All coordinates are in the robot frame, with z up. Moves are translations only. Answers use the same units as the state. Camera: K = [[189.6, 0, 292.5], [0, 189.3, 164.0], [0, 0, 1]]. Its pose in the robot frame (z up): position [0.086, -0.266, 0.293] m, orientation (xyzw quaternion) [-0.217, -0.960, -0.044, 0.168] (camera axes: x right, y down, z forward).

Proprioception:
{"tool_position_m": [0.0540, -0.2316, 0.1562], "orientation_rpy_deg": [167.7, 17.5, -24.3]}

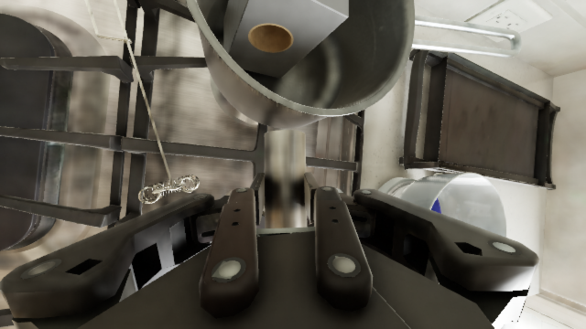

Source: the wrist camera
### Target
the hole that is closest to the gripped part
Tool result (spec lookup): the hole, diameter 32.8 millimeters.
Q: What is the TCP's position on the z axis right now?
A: 0.1562
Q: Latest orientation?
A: [167.7, 17.5, -24.3]
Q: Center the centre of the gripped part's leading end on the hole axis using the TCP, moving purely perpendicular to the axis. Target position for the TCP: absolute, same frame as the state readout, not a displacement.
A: [0.0611, -0.2350, 0.1438]
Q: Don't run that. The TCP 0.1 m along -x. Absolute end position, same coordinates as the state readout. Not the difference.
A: [-0.0460, -0.2316, 0.1562]
